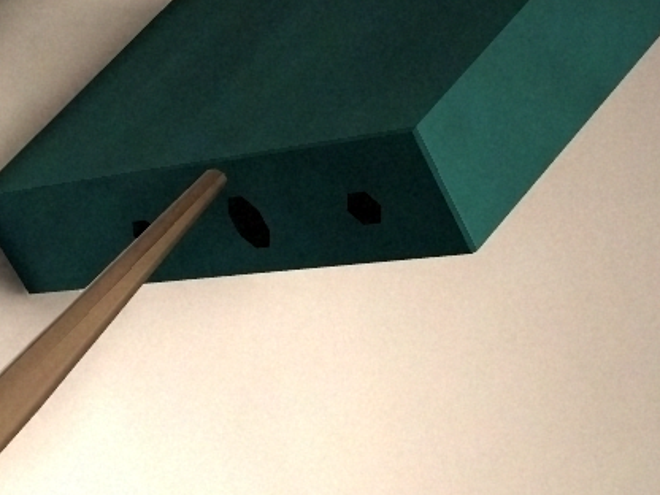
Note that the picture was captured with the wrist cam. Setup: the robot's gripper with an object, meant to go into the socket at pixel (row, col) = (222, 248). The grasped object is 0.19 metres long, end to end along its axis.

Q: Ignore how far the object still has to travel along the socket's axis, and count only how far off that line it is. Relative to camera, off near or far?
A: Near
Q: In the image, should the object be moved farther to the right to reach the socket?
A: Yes
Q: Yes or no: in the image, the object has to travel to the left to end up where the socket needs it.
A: No
